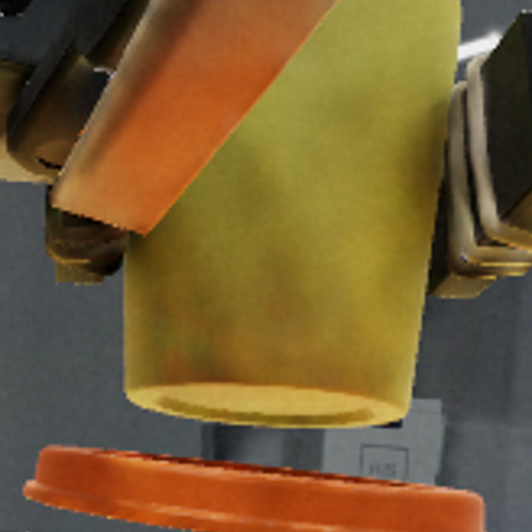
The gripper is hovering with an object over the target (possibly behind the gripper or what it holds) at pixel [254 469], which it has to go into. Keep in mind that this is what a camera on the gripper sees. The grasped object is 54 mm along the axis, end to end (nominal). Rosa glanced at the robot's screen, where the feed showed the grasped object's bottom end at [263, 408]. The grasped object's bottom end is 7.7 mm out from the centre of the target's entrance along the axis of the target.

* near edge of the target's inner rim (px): [253, 474]
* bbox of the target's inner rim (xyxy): [86, 452, 436, 489]
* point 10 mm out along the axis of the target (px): [262, 383]
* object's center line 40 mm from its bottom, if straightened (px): [290, 106]
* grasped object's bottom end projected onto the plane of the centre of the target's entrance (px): [257, 466]
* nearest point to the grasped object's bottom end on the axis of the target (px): [260, 403]

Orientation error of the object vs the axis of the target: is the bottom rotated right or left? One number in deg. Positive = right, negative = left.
1

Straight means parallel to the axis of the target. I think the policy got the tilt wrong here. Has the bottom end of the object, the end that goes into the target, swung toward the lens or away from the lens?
toward

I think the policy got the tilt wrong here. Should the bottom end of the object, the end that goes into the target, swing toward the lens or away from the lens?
away
